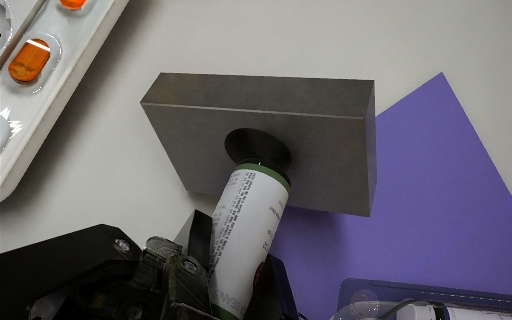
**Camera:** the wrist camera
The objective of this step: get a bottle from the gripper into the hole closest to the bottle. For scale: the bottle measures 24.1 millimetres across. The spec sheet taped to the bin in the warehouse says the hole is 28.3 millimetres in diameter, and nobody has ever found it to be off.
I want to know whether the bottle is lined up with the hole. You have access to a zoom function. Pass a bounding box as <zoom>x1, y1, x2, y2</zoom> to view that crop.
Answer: <zoom>150, 70, 390, 310</zoom>
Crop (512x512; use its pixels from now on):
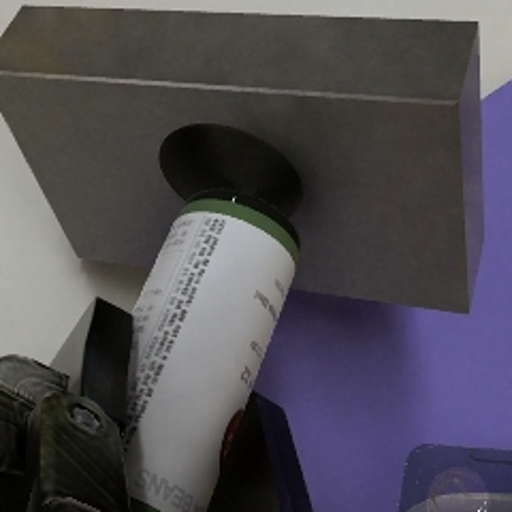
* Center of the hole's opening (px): (229, 177)
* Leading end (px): (245, 221)
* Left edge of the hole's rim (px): (159, 149)
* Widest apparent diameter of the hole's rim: 151 px
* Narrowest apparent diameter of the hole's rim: 91 px
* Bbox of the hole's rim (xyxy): [158, 123, 302, 226]
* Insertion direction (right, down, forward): [0.31, -0.74, 0.59]
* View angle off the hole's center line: 52.9°
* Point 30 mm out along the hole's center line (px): (173, 308)
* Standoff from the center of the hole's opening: 4.7 mm
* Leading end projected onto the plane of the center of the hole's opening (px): (252, 202)
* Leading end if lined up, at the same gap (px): (221, 196)
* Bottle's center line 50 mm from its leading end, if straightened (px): (148, 464)

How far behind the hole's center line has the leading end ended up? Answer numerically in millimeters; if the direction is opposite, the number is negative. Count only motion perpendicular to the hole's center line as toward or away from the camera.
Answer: 4.4

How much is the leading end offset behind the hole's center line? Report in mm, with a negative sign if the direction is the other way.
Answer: 4.4

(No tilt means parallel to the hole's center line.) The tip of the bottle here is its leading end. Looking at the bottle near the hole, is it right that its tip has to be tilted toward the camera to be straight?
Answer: No

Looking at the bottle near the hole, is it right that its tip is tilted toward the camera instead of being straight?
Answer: Yes
